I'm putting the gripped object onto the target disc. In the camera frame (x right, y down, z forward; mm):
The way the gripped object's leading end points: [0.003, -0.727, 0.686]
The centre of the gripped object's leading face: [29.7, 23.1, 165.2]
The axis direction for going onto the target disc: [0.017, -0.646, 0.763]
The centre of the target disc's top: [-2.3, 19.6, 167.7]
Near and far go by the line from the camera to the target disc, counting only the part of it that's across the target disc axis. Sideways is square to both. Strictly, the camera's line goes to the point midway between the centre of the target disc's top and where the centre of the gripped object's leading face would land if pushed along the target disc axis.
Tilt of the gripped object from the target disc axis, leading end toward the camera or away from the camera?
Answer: Toward

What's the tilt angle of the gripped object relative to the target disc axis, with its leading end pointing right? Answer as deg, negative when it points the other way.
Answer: 0

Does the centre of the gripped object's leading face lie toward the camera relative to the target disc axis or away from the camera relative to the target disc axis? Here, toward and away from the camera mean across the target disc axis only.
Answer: Away

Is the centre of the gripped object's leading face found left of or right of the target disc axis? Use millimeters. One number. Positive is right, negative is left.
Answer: 31.8
